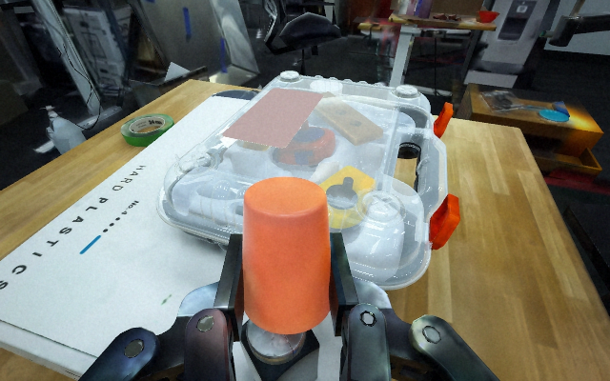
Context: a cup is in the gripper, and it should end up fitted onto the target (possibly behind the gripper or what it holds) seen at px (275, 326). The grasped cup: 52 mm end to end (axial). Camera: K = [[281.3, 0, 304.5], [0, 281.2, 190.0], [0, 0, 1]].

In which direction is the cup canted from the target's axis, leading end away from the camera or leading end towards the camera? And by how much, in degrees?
towards, 13.8 deg
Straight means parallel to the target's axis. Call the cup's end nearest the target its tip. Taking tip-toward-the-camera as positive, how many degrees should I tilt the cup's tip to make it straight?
-13.8 degrees
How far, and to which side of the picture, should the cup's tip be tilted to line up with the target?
2.6° to the right
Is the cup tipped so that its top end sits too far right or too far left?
right
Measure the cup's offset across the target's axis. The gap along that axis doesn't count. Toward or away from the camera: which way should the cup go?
Toward the camera
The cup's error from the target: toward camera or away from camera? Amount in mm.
Away from camera, 1 mm.
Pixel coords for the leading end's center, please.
x=287, y=294
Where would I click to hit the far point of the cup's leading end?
x=282, y=263
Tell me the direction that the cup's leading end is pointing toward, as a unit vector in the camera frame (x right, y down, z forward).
[-0.01, 0.88, 0.47]
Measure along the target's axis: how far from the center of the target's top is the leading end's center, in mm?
29 mm
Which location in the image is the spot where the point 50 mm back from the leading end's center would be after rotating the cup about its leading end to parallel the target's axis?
x=282, y=219
